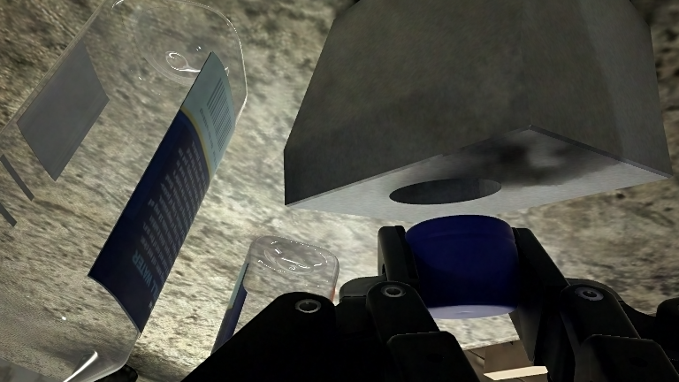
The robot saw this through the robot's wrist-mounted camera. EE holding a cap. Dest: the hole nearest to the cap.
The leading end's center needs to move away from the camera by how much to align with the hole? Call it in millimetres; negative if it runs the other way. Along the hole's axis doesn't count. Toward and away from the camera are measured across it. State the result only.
1
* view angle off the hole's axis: 77°
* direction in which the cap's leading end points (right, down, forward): [-0.02, -0.93, 0.35]
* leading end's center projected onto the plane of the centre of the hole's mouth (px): x=452, y=191
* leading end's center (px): x=456, y=229

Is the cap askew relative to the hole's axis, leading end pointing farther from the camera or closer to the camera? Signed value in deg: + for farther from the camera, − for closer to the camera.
7
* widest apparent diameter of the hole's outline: 113 px
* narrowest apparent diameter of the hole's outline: 24 px
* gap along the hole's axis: 11 mm
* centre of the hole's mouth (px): x=444, y=192
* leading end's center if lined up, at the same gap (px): x=448, y=230

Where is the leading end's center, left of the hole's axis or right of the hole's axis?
right

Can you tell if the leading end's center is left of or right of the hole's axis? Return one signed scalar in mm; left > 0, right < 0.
-2
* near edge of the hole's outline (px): x=442, y=179
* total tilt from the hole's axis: 7°
